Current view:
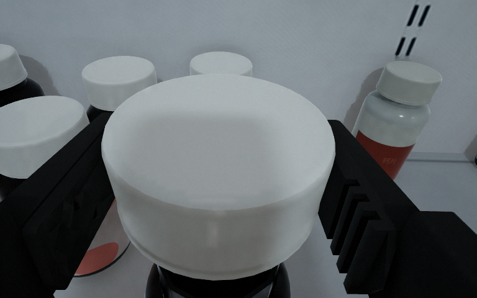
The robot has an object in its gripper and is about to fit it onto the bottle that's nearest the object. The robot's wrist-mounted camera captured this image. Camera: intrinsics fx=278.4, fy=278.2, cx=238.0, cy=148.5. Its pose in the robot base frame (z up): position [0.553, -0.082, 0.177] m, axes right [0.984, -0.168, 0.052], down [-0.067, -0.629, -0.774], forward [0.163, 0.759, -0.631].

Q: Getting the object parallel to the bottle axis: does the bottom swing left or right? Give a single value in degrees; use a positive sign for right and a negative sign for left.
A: 0
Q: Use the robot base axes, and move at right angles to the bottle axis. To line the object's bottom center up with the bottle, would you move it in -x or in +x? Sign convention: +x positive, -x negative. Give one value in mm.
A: 0.5
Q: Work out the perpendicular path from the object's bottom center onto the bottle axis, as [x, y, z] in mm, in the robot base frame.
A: [0.5, 4.6, 0.0]
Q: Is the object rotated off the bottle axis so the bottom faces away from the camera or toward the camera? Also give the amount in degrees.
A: 0 degrees
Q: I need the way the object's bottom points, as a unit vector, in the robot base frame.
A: [0.00, 0.01, -1.00]
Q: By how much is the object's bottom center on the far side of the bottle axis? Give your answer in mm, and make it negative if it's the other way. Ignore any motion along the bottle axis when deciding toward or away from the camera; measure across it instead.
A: -4.7
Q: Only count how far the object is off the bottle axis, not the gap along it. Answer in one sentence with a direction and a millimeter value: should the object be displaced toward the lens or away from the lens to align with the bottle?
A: It should be displaced 4.7 mm away from the lens.
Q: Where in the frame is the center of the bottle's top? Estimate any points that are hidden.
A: [219, 241]
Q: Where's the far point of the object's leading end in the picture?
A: [221, 128]
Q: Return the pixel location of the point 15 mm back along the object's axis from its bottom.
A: [221, 136]
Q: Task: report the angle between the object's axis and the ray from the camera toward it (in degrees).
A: 43 degrees
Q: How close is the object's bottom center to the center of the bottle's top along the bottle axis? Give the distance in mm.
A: 32.7 mm
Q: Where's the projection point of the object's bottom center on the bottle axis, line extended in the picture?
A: [220, 171]
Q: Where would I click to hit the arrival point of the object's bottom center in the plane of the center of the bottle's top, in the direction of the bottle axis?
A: [219, 254]
